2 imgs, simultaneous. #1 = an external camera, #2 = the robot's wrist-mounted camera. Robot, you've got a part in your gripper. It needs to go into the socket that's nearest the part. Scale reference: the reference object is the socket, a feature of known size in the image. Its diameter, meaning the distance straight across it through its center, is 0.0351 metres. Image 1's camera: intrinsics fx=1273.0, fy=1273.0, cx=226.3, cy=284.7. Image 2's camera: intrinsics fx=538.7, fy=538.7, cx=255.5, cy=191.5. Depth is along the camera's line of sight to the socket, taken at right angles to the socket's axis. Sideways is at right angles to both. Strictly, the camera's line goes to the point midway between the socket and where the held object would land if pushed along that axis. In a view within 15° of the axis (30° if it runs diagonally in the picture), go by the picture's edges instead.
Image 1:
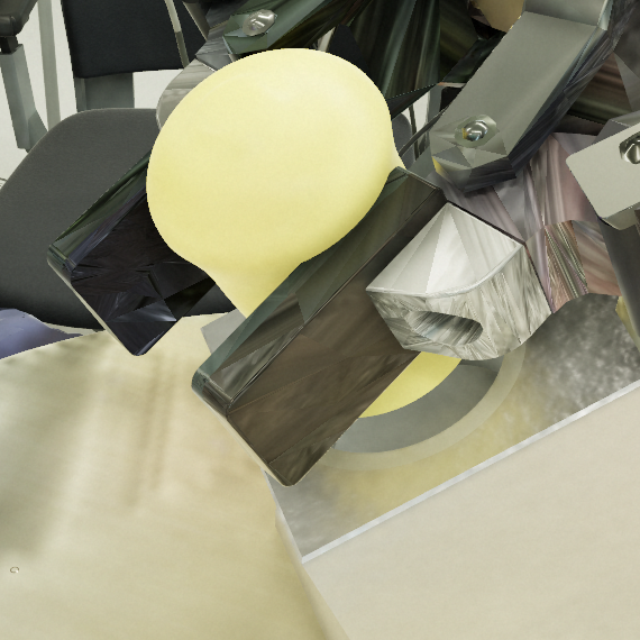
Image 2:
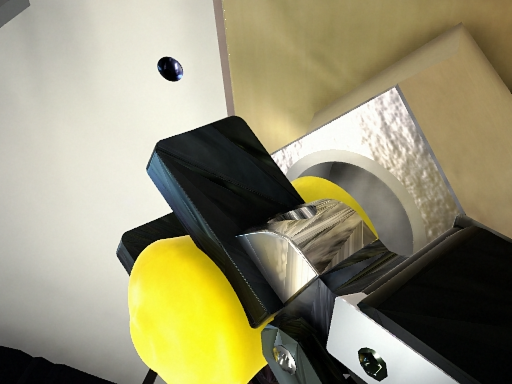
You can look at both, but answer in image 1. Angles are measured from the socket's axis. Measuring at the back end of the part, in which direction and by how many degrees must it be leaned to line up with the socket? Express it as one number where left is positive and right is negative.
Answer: -5°
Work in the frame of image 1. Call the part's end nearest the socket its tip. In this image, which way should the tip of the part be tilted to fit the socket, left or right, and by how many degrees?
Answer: Left, 5 degrees
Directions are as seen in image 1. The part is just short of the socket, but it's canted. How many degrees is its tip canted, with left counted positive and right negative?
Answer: -5°
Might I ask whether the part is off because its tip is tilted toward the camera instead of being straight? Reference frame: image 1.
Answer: No
